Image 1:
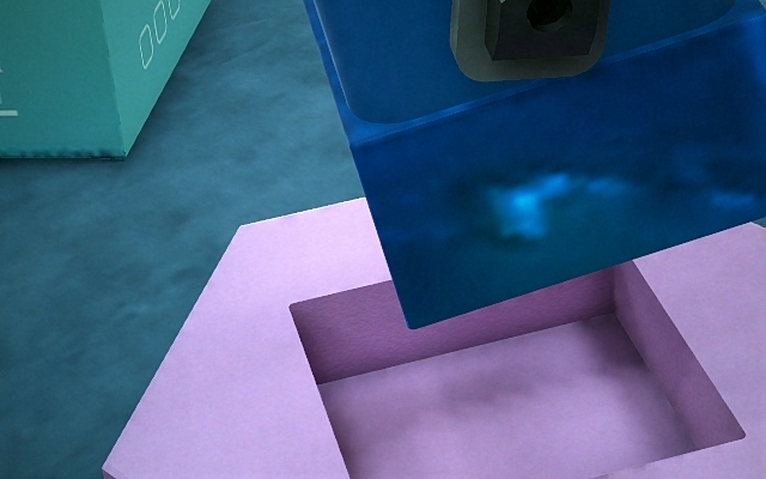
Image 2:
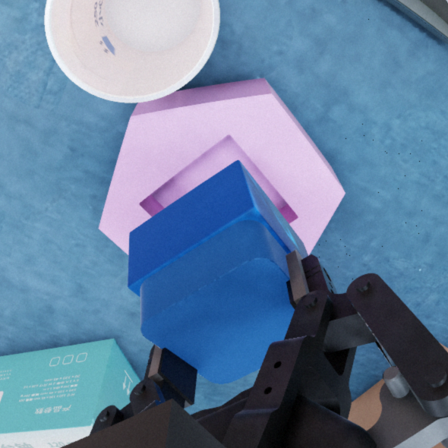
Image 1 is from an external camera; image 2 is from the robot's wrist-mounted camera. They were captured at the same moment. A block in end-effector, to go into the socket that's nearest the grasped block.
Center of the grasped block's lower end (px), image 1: (549, 158)
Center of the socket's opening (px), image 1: (502, 366)
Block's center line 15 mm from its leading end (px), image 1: (533, 90)
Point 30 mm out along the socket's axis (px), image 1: (491, 241)
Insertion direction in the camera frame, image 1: [0.10, 0.81, 0.58]
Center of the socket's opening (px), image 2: (219, 210)
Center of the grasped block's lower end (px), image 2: (219, 238)
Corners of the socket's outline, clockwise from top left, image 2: (138, 203), (229, 133), (298, 217), (211, 274)
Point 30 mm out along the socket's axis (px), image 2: (220, 236)
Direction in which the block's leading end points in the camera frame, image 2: [-0.13, -0.67, 0.73]
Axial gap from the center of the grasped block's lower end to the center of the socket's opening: 49.8 mm
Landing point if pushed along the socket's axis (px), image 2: (218, 192)
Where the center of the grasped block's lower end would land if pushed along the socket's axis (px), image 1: (562, 376)
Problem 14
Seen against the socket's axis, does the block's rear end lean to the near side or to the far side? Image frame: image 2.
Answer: Far side
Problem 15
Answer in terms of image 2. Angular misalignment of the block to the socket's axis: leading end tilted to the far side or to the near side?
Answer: Near side
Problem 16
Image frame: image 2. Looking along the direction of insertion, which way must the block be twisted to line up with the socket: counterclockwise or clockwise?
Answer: counterclockwise
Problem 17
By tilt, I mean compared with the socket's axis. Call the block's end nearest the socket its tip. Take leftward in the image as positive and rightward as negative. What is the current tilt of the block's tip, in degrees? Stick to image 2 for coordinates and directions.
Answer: 6°
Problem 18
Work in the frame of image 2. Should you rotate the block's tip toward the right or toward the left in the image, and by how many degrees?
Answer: Toward the right, 6°
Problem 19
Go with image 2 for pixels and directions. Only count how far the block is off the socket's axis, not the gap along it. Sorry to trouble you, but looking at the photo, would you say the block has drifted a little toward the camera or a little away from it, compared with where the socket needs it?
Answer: toward
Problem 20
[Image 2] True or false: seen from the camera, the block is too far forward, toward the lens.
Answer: True
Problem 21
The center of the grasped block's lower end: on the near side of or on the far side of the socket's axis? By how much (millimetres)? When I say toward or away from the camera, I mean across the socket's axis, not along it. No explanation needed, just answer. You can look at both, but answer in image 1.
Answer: Near side, 4.3 mm
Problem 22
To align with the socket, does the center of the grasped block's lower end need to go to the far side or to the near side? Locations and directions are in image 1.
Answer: Far side
